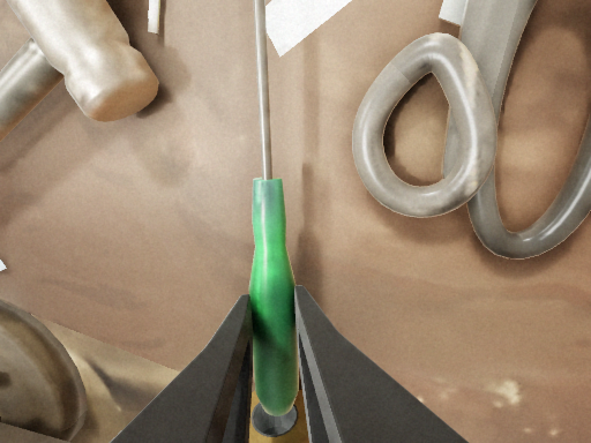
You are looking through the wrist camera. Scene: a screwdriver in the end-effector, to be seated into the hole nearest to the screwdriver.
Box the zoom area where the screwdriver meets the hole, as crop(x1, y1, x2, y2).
crop(190, 243, 390, 443)
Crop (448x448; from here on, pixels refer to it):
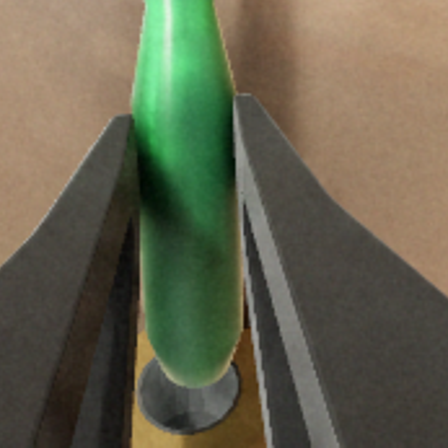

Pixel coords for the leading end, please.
[196, 361]

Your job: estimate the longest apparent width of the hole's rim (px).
98 px

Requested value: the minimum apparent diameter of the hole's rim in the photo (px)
82 px

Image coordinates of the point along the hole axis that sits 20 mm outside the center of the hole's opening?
[184, 296]

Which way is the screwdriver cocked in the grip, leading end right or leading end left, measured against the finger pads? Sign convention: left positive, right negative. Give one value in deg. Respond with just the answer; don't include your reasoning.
1

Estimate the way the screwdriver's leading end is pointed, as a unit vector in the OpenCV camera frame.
[0.02, 0.96, 0.28]

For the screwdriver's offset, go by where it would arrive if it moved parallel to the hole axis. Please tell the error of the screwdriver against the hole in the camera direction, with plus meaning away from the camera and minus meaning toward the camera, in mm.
-2.5 mm

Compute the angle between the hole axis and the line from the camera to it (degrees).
43°

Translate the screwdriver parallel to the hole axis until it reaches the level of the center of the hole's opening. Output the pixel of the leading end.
[198, 396]

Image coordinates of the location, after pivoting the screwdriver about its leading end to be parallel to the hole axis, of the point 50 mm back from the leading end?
[183, 110]

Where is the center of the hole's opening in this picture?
[189, 385]

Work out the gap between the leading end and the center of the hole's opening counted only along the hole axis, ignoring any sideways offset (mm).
7.9 mm

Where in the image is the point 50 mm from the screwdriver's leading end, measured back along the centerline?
[185, 110]
